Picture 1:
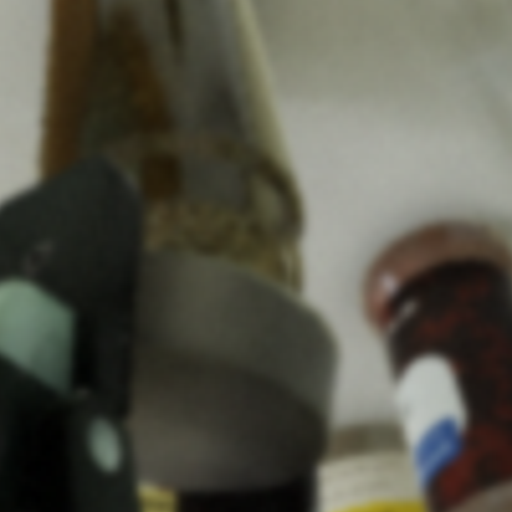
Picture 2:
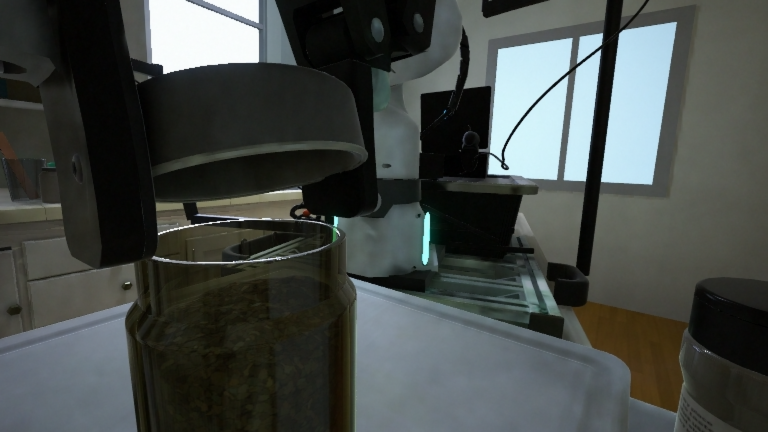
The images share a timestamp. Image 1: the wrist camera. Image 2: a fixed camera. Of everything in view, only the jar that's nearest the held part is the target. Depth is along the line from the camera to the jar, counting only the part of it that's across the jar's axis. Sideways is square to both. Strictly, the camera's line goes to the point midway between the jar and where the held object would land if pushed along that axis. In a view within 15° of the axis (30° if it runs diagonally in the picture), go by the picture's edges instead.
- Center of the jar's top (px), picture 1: [176, 295]
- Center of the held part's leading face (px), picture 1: [179, 343]
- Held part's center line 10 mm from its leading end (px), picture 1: [166, 406]
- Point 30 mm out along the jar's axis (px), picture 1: [189, 465]
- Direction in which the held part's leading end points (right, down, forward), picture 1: [0.23, -0.74, 0.63]
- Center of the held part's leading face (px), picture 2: [258, 180]
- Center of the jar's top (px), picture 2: [250, 235]
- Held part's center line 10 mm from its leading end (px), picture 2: [248, 131]
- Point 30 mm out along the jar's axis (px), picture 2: [242, 81]
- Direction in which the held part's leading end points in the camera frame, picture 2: [0.21, 0.98, 0.00]
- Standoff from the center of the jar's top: 11 mm
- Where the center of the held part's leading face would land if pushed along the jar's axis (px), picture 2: [261, 234]
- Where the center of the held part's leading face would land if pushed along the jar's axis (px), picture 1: [174, 285]
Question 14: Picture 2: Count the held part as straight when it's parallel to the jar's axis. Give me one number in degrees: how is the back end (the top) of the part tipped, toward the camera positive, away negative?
-14°
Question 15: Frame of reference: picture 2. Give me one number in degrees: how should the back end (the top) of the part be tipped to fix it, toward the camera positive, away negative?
+14°
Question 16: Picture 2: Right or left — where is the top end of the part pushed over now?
It is pushed over to the left.
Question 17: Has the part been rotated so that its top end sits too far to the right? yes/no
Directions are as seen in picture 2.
no
